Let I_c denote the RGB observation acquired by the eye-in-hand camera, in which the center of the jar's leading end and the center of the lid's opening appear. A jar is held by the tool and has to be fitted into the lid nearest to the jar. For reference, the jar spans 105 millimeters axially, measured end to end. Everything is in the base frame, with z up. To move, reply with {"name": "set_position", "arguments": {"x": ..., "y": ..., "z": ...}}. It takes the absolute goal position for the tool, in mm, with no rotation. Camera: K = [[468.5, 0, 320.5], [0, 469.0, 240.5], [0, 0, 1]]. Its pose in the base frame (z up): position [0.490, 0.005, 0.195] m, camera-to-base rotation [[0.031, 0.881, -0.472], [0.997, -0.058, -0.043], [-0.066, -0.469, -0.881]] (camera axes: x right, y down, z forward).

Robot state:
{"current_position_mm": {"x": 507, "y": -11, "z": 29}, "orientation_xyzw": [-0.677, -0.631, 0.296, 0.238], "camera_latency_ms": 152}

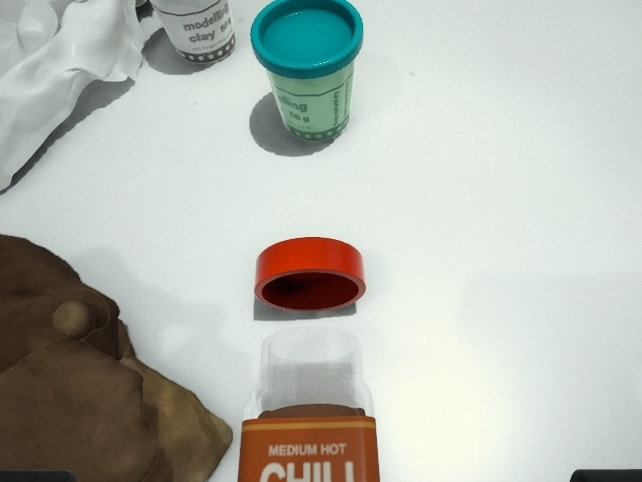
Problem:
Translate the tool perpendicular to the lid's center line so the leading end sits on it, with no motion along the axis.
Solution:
{"name": "set_position", "arguments": {"x": 507, "y": -11, "z": 32}}

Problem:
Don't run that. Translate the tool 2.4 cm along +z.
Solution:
{"name": "set_position", "arguments": {"x": 507, "y": -11, "z": 53}}

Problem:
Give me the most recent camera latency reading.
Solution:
152 ms
